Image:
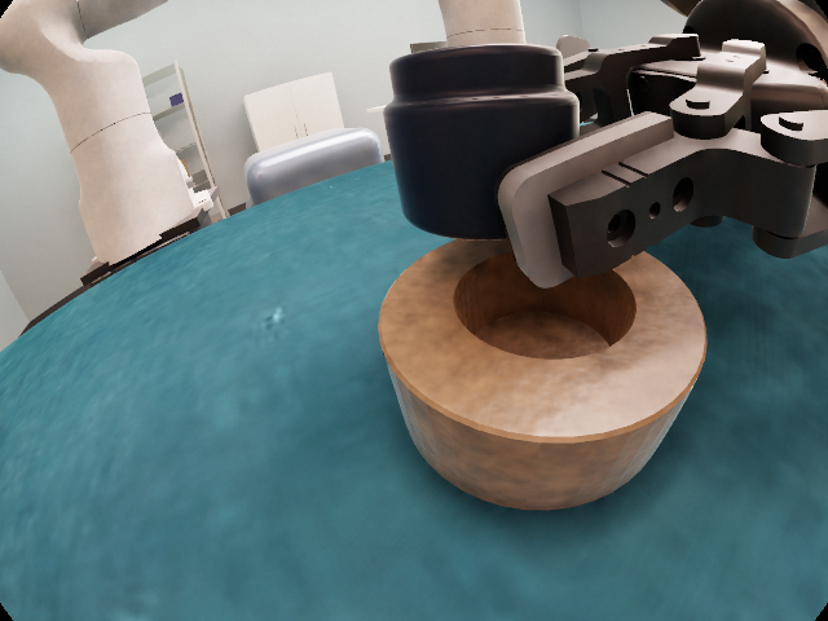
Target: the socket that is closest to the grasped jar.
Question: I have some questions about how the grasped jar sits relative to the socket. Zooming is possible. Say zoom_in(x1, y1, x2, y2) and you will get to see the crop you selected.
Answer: zoom_in(250, 60, 710, 520)
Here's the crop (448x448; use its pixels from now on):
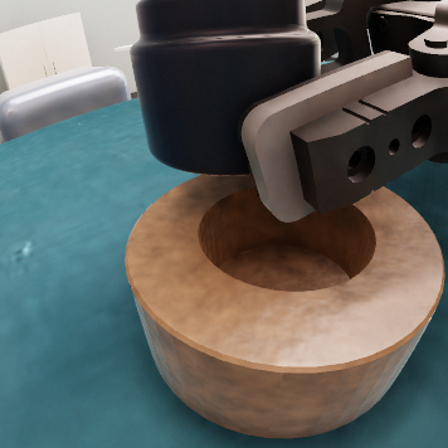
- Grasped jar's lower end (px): (232, 141)
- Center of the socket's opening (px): (287, 226)
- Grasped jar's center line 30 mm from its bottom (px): (221, 12)
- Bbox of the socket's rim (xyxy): [197, 184, 376, 291]
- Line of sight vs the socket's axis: 55.9°
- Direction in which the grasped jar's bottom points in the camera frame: [0.15, 0.78, 0.60]
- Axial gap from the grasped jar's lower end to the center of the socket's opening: 0.016 m
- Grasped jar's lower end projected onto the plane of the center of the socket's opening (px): (236, 199)
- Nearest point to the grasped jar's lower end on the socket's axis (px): (289, 161)
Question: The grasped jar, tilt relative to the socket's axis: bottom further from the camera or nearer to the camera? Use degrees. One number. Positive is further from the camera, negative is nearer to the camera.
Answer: 1.0
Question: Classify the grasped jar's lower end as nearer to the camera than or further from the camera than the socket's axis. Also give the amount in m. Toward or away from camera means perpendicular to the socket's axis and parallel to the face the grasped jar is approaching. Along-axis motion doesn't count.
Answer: Further, 0.012 m
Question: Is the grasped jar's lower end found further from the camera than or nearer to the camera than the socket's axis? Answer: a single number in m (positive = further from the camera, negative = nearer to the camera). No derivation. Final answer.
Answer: 0.012
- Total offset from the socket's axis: 0.017 m
